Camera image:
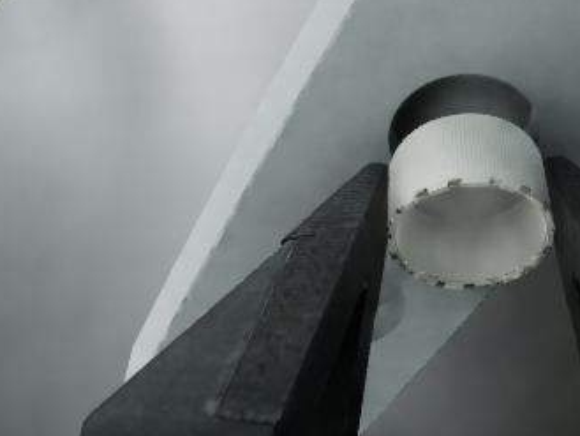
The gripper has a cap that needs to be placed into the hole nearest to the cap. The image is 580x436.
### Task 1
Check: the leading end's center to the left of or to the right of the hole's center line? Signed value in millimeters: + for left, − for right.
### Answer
0.5

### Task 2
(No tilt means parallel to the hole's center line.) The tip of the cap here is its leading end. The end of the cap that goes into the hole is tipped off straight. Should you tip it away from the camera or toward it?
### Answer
away

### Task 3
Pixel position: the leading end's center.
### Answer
(465, 167)

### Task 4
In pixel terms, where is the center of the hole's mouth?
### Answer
(464, 138)

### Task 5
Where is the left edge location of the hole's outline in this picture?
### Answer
(389, 147)

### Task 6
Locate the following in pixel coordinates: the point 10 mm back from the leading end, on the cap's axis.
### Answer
(468, 205)

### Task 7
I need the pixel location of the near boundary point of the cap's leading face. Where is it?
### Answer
(458, 111)

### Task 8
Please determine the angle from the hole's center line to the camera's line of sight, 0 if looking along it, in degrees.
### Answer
37

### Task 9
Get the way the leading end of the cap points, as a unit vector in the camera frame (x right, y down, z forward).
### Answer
[-0.04, -0.66, 0.75]

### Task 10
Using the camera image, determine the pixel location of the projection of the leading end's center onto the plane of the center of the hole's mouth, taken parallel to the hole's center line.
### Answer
(462, 139)

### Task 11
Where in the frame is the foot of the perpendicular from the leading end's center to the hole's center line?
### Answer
(467, 166)

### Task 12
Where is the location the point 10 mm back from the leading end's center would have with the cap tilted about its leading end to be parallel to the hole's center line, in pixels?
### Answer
(469, 200)

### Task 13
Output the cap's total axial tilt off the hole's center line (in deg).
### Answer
7
